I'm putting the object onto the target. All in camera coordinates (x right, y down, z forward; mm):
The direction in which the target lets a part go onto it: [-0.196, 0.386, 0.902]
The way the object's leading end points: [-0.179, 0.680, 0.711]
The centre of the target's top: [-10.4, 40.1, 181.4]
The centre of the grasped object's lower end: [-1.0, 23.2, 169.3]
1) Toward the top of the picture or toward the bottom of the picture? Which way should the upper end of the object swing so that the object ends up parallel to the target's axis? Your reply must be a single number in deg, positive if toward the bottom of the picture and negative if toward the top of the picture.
20

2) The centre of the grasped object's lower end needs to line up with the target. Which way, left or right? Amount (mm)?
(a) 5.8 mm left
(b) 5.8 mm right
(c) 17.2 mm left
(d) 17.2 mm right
a

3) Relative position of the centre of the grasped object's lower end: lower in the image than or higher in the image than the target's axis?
higher
